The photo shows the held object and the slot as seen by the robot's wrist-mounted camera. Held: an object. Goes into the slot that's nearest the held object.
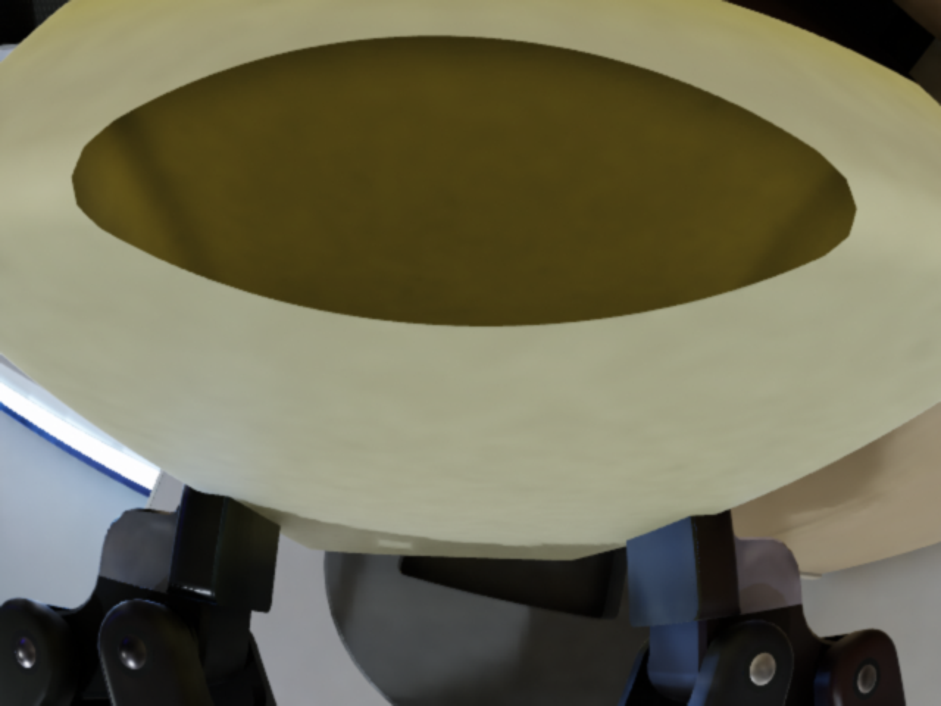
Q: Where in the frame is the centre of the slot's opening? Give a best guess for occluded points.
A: [519, 558]
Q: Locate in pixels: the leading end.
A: [442, 512]
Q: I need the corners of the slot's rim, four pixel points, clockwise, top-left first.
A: [420, 489], [631, 538], [617, 621], [395, 572]
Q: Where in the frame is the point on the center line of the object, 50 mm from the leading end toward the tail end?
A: [450, 454]
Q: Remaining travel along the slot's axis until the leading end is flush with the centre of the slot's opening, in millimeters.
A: Hard to tell when looking along the axis: probably 23 to 40 mm. A look from the side would settle it.
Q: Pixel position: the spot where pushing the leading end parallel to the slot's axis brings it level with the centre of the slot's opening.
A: [439, 533]
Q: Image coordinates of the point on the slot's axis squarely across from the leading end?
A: [543, 544]
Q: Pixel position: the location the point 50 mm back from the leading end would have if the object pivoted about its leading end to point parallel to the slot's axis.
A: [451, 448]
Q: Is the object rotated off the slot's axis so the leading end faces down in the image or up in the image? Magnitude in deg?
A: up, 1°
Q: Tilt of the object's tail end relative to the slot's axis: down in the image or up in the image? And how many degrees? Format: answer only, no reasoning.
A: down, 1°
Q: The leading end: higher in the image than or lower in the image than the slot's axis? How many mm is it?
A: higher, 8.1 mm
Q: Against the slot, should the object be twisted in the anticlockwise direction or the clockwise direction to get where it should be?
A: clockwise
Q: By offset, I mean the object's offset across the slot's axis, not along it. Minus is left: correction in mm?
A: 24.7 mm
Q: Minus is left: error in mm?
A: -24.7 mm
